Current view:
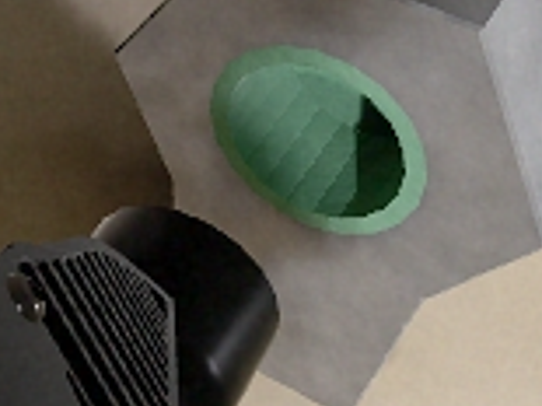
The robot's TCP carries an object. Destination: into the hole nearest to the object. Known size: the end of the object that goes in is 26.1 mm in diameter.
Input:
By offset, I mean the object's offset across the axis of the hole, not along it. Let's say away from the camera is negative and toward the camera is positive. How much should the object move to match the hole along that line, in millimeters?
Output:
+2 mm

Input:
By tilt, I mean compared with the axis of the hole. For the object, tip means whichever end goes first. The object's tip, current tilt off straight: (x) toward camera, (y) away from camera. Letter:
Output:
y

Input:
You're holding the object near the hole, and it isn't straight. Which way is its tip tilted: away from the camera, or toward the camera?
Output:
away

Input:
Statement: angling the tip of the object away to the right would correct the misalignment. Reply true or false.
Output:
true

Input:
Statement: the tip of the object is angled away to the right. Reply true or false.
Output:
false

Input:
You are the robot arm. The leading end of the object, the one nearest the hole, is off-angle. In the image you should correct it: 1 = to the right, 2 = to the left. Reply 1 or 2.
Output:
1

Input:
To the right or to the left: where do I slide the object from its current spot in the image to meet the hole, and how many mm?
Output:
To the right, 3 mm

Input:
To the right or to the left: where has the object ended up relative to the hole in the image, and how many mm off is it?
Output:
To the left, 3 mm

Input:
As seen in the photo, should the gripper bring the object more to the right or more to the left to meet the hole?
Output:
It should bring it more to the right.
